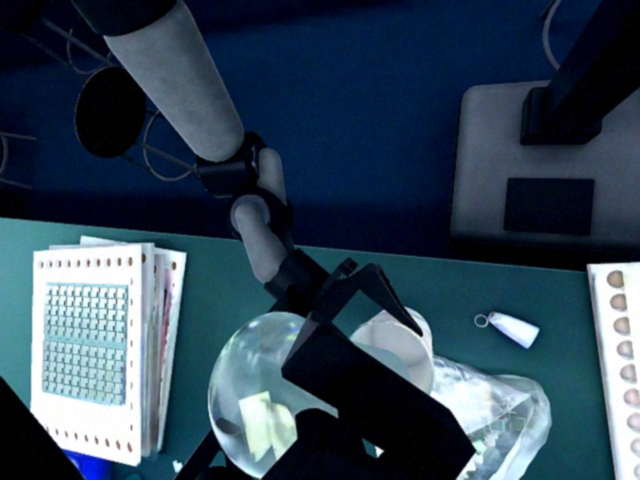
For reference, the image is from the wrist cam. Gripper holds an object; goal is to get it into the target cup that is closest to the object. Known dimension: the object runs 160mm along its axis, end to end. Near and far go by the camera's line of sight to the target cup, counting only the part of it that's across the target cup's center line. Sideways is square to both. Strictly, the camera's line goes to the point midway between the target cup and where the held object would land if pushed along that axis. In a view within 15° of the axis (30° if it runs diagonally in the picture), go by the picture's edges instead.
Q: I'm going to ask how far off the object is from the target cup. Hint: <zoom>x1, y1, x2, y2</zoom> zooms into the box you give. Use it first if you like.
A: <zoom>140, 130, 490, 480</zoom>
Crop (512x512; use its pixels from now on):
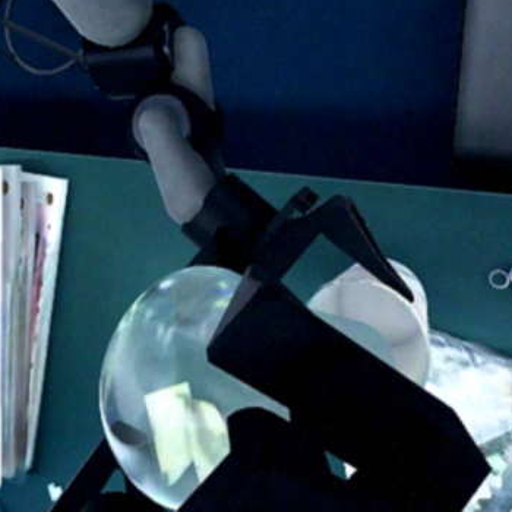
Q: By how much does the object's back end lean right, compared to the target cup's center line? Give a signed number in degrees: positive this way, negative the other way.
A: -22
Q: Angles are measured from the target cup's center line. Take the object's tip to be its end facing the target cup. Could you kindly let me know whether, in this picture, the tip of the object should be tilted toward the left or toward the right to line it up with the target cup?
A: The tip should be tilted toward the left.
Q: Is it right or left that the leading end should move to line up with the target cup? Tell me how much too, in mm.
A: 2.6 mm left
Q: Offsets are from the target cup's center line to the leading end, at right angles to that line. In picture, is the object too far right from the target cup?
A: Yes
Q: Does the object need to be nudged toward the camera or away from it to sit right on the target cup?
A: Toward it
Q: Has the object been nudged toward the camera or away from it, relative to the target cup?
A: Away from it
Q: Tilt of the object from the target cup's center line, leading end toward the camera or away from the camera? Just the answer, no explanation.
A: away
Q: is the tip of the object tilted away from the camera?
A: yes
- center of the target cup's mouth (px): [357, 347]
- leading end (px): [353, 367]
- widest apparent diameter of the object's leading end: 99 px
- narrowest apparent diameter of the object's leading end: 80 px
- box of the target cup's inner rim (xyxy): [294, 281, 427, 415]
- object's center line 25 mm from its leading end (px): [332, 369]
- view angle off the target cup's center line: 21°
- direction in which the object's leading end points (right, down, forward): [0.59, 0.30, 0.75]
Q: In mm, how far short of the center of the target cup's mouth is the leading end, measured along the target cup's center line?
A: Hard to tell at this size: about 16 to 49 mm. A closer look would settle it.
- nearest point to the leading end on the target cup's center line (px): [351, 361]
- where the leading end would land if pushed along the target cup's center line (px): [359, 353]
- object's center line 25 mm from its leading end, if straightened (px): [345, 384]
